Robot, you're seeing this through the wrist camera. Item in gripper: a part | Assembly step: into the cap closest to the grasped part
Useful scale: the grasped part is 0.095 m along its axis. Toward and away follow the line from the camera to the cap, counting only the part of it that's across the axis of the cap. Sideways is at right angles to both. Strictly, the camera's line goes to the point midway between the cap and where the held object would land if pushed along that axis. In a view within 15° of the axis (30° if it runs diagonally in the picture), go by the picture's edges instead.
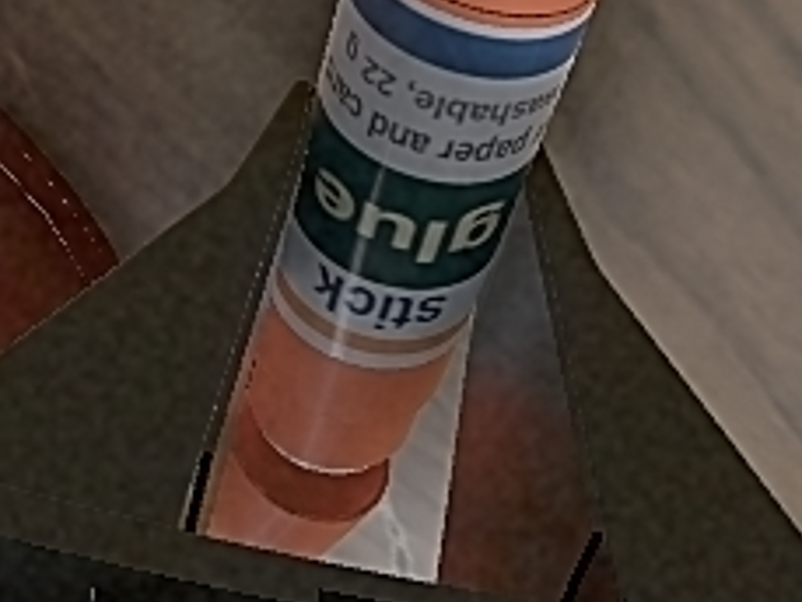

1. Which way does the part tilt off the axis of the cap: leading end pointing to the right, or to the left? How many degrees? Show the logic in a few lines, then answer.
Leading end at (326,416)
50 mm back along its center line: (412,160)
If it were straight, that would be at (515,206)
The difference has a component of 106.8 px to the left
At about 8.53 px/mm, that's 106.8 / 8.53 = 12.5 mm
Its tail end leans asin(12.5 / 50) = 14° that way, so its leading end points to the right
Final answer: right, 14°
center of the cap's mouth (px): (311,442)
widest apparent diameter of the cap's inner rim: 166 px
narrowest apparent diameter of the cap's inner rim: 126 px
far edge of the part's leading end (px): (364,373)
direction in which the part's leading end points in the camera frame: [-0.21, 0.76, 0.62]
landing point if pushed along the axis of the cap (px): (311,432)
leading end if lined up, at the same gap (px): (325,426)
